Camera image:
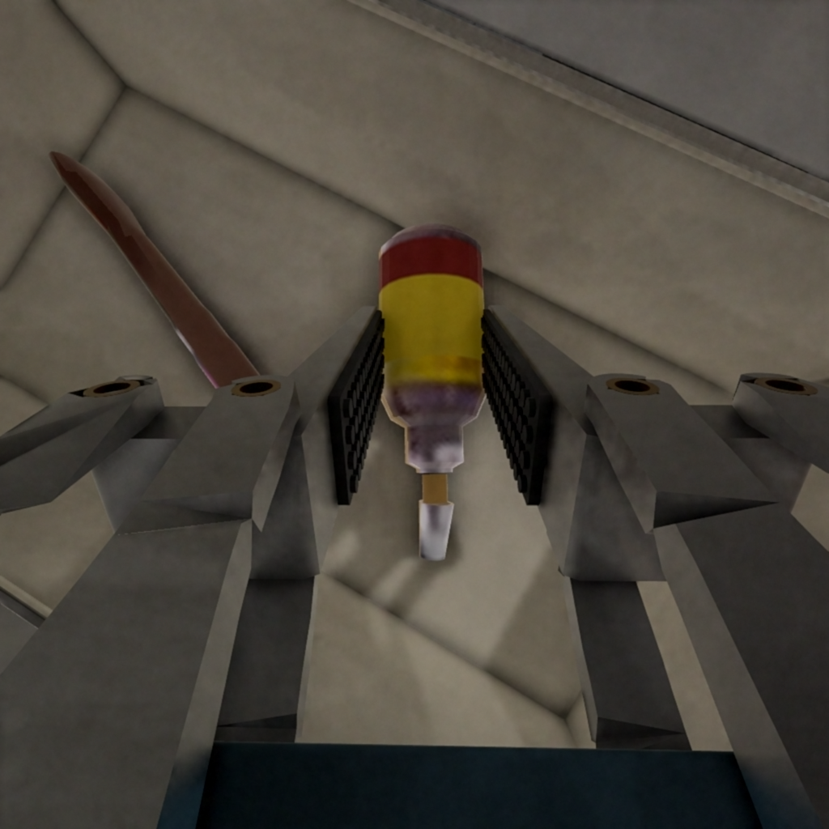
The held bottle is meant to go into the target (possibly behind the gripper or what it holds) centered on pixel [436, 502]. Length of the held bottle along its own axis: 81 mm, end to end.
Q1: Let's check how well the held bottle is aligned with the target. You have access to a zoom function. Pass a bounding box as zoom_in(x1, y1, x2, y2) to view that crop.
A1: zoom_in(390, 420, 540, 570)
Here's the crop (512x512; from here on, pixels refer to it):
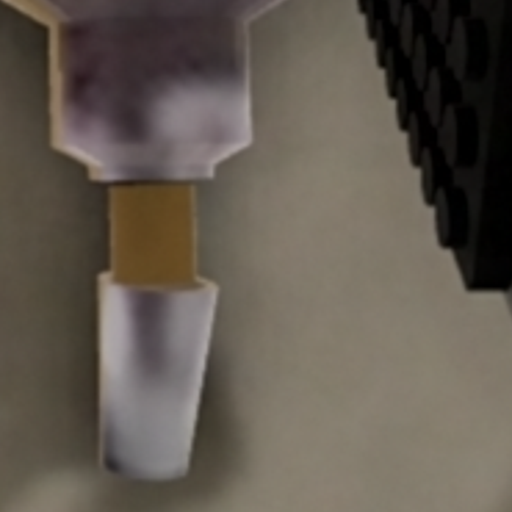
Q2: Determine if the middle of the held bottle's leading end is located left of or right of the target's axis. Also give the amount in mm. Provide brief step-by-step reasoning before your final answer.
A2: Leading end at [154, 281], target at [157, 281]
Gap along the axis ≈ 0.6 mm
Pushed straight in, it lands at [153, 287]
Its miss has a component of 3.5 px left
Scale that way ≈ 11.36 px/mm
Offset = 3.5 / 11.36 = 0.3 mm
Answer: 0.3 mm left
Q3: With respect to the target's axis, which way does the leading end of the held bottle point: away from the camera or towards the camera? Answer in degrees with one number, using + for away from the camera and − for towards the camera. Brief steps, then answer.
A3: If it were straight, the held bottle would be seen about 81° from end-on
It's seen about 85° from end-on
Its back end leans 85 - 81 = 4° away from the camera, so its leading end points towards the camera
Answer: -4
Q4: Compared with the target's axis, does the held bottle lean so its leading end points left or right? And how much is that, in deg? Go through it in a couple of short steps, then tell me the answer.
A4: Leading end at [154, 281]
20 mm back along its center line: [149, 51]
If it were straight, that would be at [172, 51]
The difference has a component of 22.7 px left
At about 11.36 px/mm, that's 22.7 / 11.36 = 2.0 mm
Its back end leans asin(2.0 / 20) = 6° that way, so its leading end points right
Answer: 6° right
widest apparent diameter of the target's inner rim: 98 px
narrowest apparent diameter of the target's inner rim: 15 px
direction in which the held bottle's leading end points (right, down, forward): [0.02, 0.99, -0.12]
